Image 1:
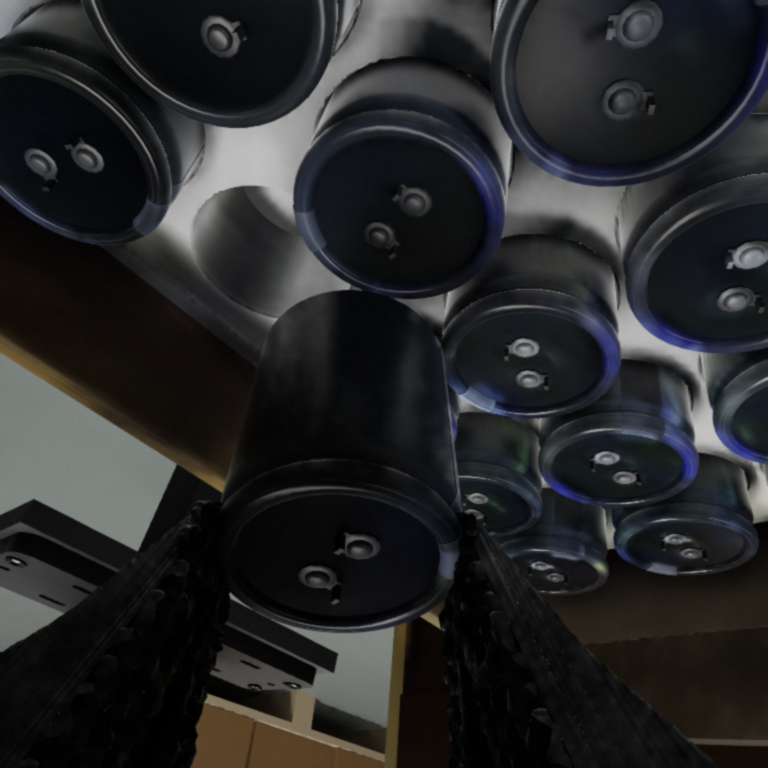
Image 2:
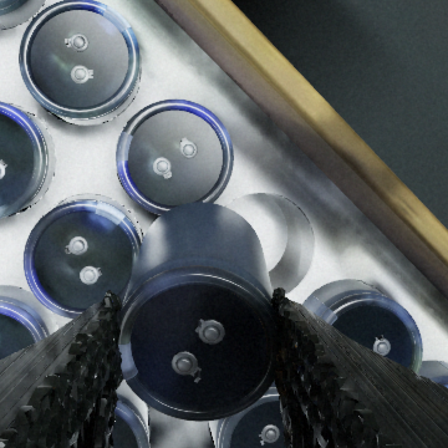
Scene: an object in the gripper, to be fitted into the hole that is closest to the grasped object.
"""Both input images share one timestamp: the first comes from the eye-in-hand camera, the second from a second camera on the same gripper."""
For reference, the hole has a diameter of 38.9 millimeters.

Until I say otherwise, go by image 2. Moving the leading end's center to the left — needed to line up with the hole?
No
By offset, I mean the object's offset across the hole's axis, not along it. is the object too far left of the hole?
yes
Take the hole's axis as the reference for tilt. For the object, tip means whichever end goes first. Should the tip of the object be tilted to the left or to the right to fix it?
The tip should be tilted to the left.
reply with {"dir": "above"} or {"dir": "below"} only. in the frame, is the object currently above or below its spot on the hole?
{"dir": "above"}
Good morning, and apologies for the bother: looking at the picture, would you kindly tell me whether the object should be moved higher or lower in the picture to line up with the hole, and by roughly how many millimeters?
Lower, by 1 mm
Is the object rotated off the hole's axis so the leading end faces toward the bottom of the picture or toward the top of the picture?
Up
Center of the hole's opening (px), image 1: (272,259)
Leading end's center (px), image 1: (353,366)
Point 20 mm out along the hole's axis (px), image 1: (246,317)
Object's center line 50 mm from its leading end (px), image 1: (338,567)
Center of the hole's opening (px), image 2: (261,247)
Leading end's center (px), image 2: (201,259)
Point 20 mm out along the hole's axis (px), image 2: (275,257)
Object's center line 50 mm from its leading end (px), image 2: (197,350)
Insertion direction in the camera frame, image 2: [-0.09, -0.01, 1.00]
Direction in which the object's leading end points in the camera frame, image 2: [0.06, -0.24, 0.97]
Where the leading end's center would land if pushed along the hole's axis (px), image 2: (190,245)
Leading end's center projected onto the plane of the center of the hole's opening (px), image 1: (376,280)
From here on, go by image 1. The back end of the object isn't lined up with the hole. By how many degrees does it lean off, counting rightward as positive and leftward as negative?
+5°
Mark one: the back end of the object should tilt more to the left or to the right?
left
